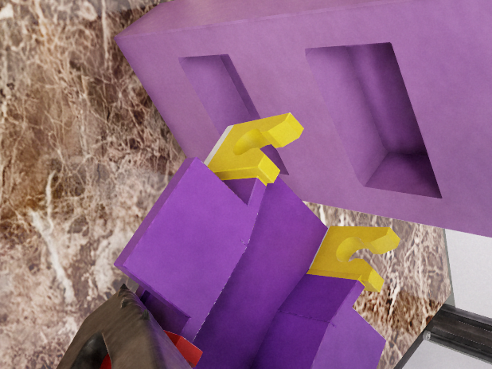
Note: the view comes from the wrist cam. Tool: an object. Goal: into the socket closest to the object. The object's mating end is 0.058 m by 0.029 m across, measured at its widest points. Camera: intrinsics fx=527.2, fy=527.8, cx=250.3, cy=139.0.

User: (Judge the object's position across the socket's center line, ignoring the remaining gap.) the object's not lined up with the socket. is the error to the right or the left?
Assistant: to the left
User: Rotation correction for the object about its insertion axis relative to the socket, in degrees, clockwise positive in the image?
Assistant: +11
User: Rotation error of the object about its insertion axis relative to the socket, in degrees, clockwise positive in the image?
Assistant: -11
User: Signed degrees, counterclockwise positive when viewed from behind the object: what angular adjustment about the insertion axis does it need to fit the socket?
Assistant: -11
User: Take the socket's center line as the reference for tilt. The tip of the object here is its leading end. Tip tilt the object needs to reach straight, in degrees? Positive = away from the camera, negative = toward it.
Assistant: +3°
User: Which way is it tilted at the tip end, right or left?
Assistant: left
